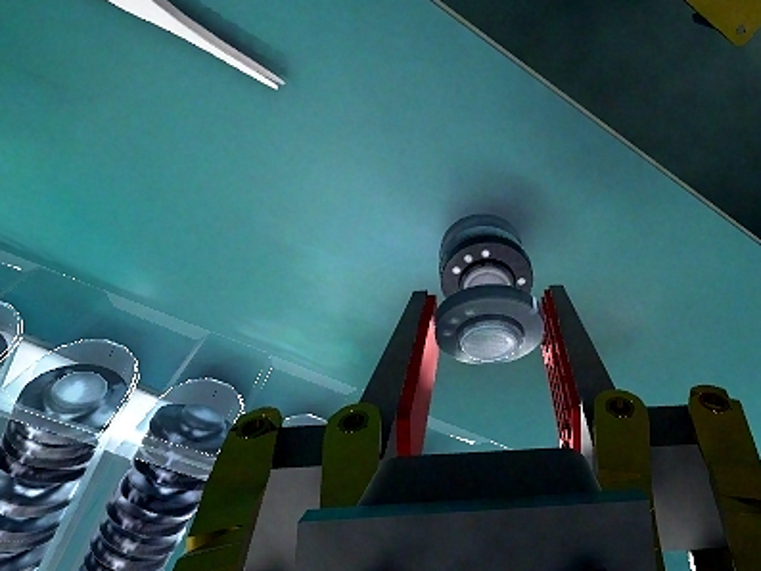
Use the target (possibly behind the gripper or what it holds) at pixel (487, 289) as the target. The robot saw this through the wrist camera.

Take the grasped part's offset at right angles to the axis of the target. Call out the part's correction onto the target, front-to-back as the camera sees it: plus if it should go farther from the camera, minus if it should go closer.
+6.8 mm

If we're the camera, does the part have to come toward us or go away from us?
away from us

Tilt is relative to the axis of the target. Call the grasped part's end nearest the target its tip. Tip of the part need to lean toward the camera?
No

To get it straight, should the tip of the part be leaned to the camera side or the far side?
Lean it 14° to the far side.

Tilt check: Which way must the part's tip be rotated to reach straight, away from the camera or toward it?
The tip must be rotated 14° away from the camera.
